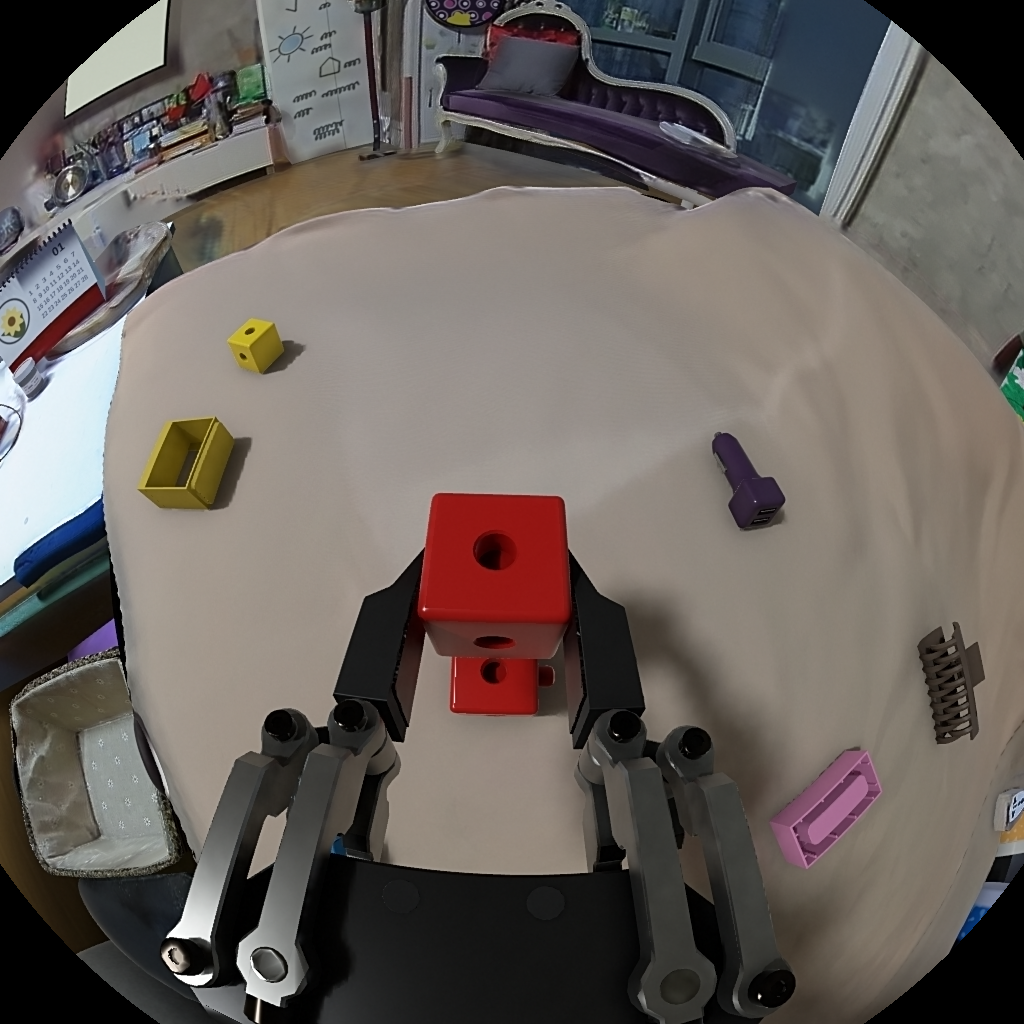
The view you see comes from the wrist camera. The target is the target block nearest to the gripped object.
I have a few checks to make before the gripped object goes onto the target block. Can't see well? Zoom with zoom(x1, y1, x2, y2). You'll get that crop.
zoom(360, 470, 660, 770)
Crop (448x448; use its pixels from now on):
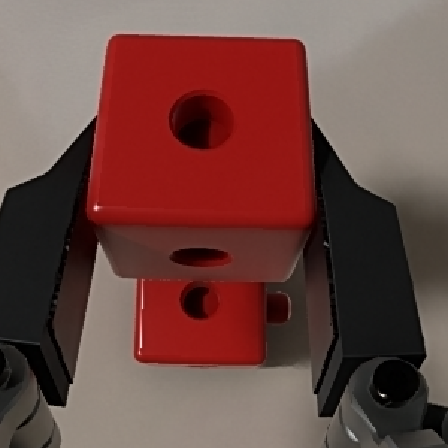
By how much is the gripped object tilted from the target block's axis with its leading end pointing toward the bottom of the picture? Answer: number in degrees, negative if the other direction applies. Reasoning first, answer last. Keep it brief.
Leading end at (203, 202)
30 mm back along its center line: (203, 133)
If it were straight, that would be at (203, 150)
The difference has a component of 17.3 px toward the top of the picture
At about 5.67 px/mm, that's 17.3 / 5.67 = 3.1 mm
Its upper end leans asin(3.1 / 30) = 6° that way, so its leading end points toward the bottom of the picture
Answer: 6
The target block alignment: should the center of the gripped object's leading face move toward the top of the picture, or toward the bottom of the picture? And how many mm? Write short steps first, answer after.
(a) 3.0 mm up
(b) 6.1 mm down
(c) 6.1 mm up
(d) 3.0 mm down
Leading end at (203, 202), target block at (203, 236)
Gap along the axis ≈ 44.2 mm
Pushed straight on, it lands at (203, 247)
Its miss has a component of 10.8 px toward the bottom of the picture
Scale that way ≈ 3.55 px/mm
Offset = 10.8 / 3.55 = 3.0 mm
Answer: a
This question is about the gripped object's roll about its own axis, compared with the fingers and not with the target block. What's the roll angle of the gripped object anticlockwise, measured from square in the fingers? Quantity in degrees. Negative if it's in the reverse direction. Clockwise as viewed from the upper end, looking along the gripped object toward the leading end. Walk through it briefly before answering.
Across its leading end, its midline runs from (120, 199) to (287, 203)
Square in the fingers, that would run from (120, 197) to (287, 205)
So it's rolled about 1° anticlockwise
Answer: 1
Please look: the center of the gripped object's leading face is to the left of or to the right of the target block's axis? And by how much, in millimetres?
right, 0.1 mm
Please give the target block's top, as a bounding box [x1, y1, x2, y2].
[135, 119, 265, 362]
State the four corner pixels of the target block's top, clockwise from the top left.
(148, 119), (263, 122), (265, 362), (135, 359)
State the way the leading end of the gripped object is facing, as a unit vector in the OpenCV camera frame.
[-0.03, 0.57, 0.82]
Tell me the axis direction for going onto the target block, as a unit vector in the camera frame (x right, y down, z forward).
[-0.04, 0.48, 0.88]
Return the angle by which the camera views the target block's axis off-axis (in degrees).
13°
